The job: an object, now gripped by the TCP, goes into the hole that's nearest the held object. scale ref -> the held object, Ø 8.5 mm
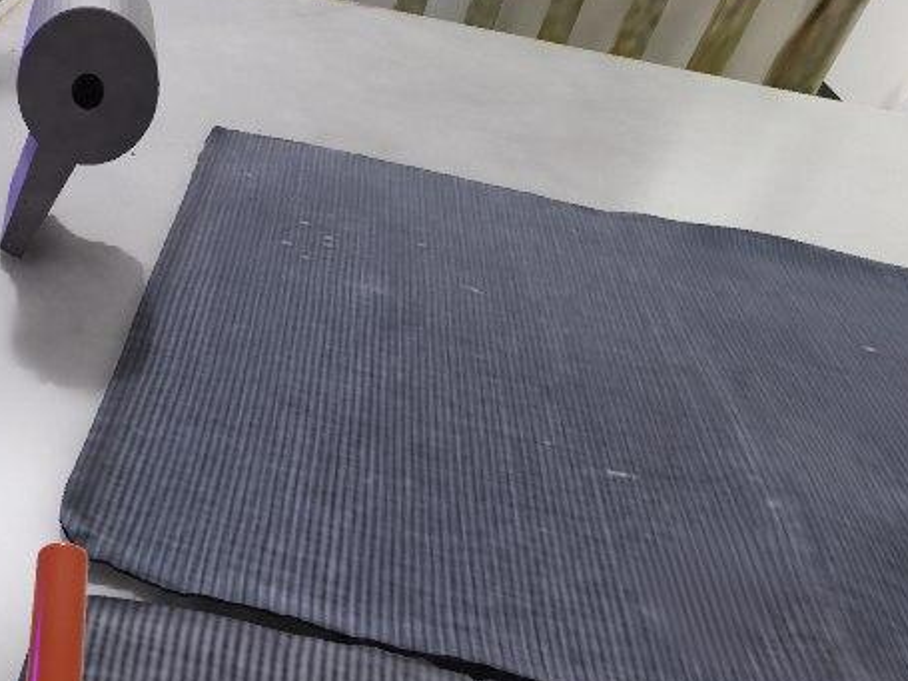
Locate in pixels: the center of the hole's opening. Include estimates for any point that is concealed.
x=87, y=91
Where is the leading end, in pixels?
x=62, y=556
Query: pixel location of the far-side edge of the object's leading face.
x=62, y=570
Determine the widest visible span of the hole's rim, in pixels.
36 px
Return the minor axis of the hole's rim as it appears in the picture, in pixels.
32 px
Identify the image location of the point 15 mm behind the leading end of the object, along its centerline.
x=57, y=636
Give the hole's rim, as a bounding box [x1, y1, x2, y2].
[71, 73, 104, 109]
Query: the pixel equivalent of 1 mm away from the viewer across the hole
3.2
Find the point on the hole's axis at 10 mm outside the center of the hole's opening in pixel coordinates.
x=87, y=102
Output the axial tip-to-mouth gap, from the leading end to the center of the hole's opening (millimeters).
228.5 mm
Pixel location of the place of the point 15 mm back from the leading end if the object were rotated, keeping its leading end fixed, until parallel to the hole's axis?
x=59, y=626
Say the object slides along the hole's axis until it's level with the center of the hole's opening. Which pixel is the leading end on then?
x=89, y=70
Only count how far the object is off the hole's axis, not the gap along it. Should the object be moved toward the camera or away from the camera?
away from the camera
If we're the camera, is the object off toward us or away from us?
toward us
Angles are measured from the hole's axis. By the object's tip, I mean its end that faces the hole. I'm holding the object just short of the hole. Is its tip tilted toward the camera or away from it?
Toward the camera.
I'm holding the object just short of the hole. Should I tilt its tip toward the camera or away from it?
Away from the camera.
